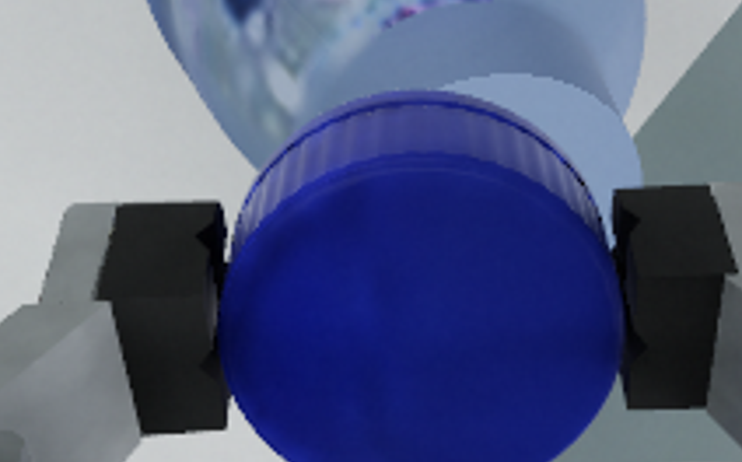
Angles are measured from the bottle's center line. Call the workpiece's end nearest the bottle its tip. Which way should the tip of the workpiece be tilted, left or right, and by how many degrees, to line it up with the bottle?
Left, 5 degrees

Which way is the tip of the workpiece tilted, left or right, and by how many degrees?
Right, 5 degrees

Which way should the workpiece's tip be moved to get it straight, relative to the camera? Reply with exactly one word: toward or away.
toward

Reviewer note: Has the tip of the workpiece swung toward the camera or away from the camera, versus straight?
The tip has swung 15° away from the camera.

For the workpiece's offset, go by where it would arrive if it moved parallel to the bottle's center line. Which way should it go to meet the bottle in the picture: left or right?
Right

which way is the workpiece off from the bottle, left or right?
left
